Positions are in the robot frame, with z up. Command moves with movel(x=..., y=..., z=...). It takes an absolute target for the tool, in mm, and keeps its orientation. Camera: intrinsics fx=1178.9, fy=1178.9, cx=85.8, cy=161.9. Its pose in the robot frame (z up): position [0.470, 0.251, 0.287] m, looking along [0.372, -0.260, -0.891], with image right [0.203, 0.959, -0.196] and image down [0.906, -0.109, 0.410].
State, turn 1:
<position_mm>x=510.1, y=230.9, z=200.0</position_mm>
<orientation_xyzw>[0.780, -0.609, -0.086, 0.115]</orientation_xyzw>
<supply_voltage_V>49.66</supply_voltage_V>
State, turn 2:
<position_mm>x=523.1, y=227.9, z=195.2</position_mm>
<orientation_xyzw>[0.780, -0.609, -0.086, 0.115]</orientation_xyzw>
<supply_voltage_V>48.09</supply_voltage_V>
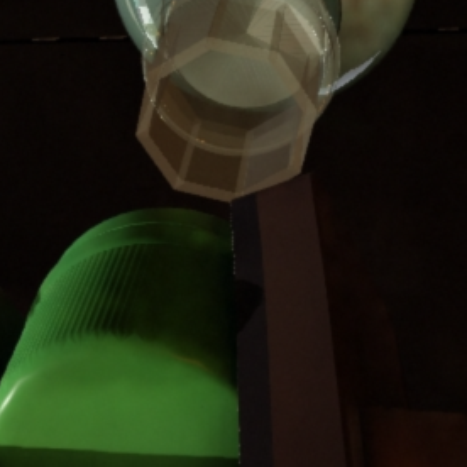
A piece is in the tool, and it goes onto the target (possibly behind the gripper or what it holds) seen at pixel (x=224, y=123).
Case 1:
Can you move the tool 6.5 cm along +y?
movel(x=523.1, y=292.9, z=195.2)
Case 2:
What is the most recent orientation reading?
[0.780, -0.609, -0.086, 0.115]
